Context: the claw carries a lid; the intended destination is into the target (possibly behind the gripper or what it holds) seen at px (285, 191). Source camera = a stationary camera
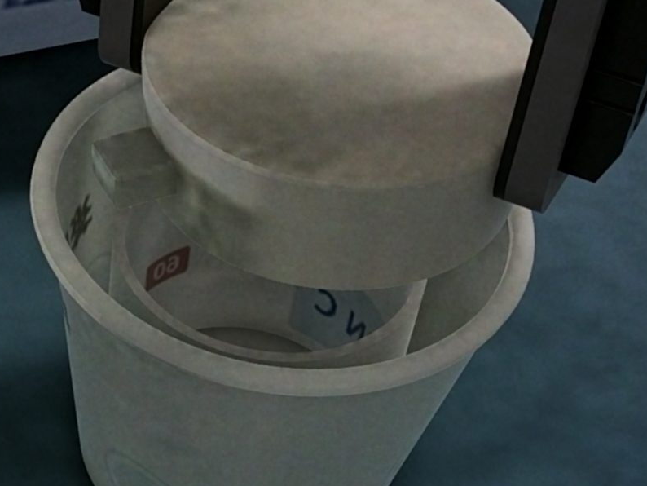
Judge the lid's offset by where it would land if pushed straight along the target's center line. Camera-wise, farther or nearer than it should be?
Farther

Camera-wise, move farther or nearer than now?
Nearer

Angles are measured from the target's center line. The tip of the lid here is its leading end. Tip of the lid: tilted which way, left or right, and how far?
4° to the right

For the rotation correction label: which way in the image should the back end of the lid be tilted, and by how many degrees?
Right, 4°

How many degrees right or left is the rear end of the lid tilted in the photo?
4° left.

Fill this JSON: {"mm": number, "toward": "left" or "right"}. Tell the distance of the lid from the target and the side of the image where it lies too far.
{"mm": 5.5, "toward": "right"}

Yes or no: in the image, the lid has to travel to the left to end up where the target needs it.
Yes
